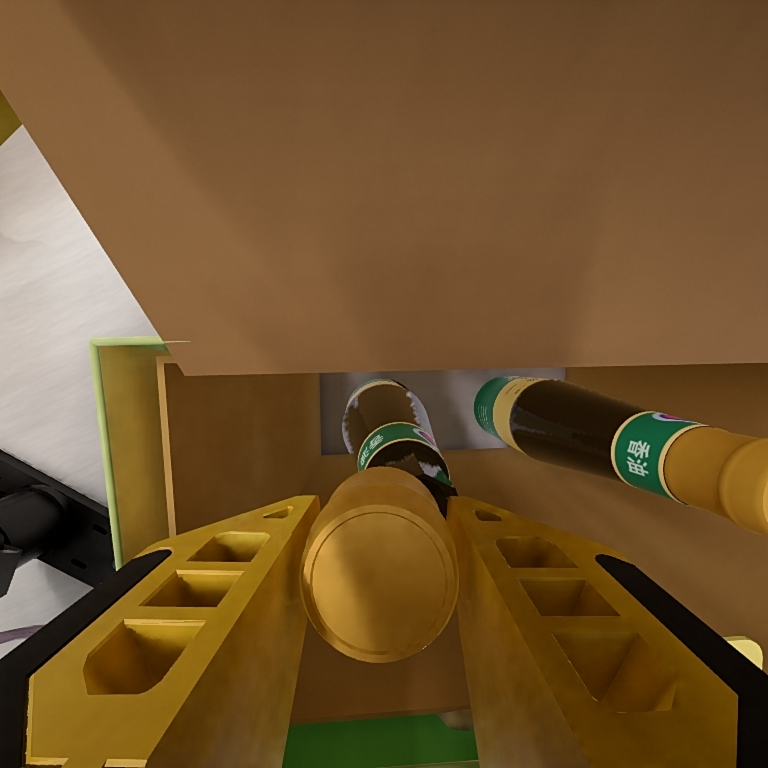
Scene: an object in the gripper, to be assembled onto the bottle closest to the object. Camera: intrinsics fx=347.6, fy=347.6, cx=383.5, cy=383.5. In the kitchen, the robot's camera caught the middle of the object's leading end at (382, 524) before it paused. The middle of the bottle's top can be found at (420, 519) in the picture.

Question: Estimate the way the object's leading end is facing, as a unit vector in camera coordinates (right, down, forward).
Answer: [0.02, 0.07, 1.00]
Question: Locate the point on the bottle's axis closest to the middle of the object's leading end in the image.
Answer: (422, 525)
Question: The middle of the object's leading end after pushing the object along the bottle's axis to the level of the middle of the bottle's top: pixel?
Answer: (381, 518)
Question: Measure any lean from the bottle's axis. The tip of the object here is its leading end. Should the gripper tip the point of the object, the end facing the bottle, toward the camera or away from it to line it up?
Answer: Toward the camera
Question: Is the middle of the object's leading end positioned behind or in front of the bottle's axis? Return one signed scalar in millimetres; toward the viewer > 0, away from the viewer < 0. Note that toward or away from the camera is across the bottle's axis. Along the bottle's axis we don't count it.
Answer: +3
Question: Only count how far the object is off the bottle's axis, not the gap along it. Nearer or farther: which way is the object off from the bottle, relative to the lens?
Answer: Nearer
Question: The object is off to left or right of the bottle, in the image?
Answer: Left
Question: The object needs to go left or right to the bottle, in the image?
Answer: Right
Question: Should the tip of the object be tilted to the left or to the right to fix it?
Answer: The tip should be tilted to the left.
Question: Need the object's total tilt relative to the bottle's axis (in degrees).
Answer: 9 deg
